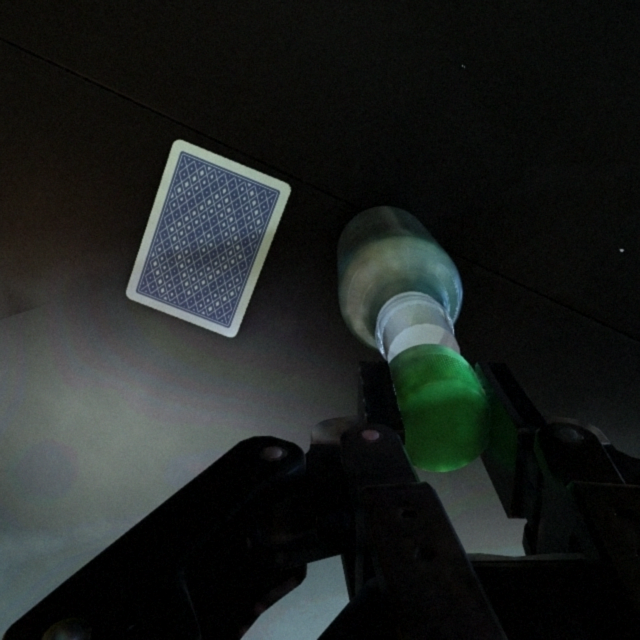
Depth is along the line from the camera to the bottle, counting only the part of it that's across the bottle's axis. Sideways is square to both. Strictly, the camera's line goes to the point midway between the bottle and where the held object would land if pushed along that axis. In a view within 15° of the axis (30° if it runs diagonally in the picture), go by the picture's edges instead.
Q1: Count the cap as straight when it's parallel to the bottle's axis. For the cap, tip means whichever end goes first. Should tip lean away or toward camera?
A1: away
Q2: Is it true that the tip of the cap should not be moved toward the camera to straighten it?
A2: Yes
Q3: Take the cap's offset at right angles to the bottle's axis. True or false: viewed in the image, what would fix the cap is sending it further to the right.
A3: True
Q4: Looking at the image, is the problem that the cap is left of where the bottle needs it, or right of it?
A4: It's left of it.
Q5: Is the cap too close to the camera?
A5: No.
